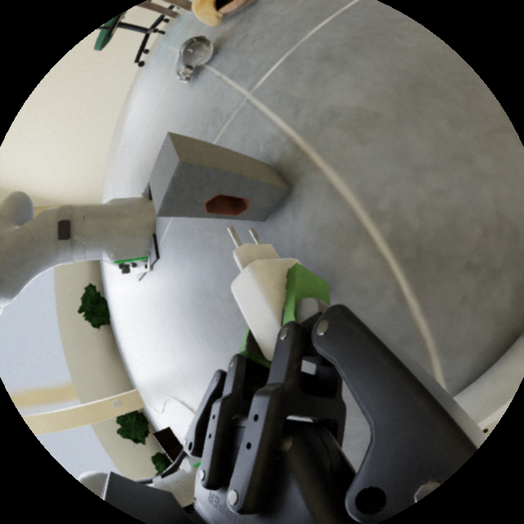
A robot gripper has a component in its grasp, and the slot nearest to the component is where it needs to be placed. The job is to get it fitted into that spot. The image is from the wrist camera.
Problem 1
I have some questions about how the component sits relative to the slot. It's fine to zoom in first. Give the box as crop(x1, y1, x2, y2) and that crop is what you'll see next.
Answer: crop(160, 120, 350, 310)
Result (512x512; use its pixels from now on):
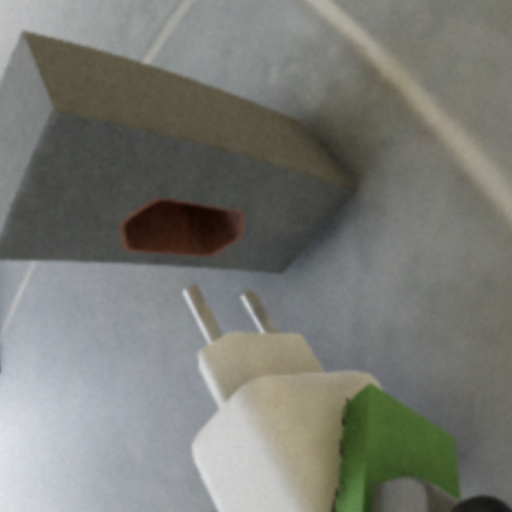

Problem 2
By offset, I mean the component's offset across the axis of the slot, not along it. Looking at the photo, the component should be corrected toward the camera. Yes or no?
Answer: Yes

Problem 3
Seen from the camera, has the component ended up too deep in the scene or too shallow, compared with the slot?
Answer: Too deep

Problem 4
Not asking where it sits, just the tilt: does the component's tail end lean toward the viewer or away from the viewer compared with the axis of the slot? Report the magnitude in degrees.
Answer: toward, 4 degrees

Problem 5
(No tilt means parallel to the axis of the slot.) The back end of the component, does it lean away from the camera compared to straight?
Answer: No

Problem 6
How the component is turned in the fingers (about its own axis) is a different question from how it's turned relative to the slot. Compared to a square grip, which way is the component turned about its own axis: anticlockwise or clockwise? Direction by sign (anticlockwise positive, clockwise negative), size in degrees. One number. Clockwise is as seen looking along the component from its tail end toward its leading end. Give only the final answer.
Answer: 0
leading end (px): (220, 293)
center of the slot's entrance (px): (186, 230)
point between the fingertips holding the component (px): (341, 461)
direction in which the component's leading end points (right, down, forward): [-0.46, -0.81, 0.37]
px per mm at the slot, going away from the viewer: 2.6
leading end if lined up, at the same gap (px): (207, 266)
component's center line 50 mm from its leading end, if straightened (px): (325, 475)
